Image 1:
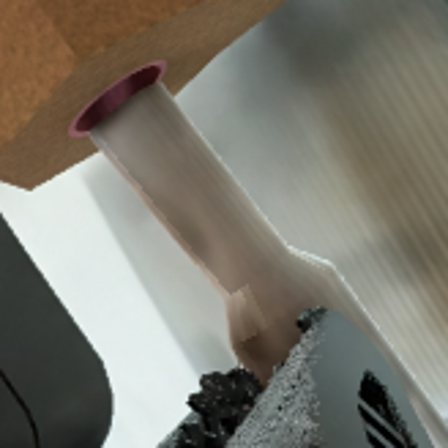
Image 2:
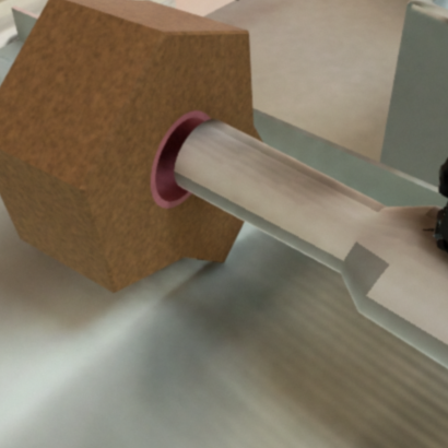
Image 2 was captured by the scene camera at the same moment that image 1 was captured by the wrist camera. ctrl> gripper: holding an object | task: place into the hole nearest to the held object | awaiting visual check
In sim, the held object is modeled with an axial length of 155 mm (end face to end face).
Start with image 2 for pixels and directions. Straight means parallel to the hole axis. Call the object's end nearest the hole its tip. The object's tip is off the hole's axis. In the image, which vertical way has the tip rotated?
Up

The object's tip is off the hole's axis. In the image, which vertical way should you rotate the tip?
Down

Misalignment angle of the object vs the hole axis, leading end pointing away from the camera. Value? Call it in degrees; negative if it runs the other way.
1
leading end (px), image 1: x=123, y=107
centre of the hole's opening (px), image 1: x=118, y=99
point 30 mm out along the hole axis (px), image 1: x=212, y=227
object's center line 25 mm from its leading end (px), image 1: x=203, y=215
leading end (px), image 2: x=199, y=153
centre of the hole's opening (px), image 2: x=185, y=159
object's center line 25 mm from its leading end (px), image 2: x=299, y=207
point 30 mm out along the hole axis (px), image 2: x=311, y=213
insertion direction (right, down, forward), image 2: [-0.82, -0.35, 0.45]
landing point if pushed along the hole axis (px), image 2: x=190, y=149
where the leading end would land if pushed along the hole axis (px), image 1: x=116, y=96
